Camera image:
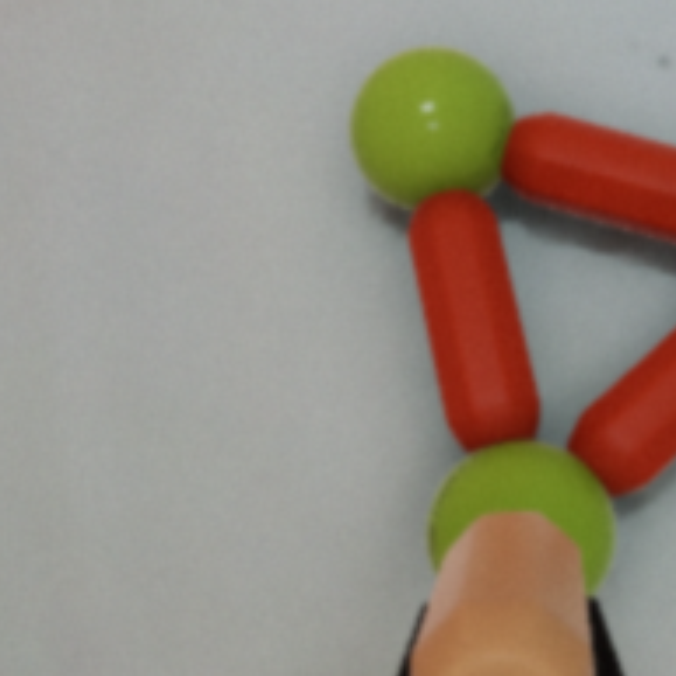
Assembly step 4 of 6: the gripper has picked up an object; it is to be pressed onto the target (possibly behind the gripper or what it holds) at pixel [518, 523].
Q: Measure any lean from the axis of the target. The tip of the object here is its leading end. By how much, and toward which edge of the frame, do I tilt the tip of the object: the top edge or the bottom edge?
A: 21° toward the bottom edge

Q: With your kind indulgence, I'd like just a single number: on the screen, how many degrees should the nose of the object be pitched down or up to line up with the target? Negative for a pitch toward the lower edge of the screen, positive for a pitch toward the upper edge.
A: -21°

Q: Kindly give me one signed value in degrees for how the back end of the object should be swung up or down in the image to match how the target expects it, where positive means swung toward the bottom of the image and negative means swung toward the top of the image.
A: -21°
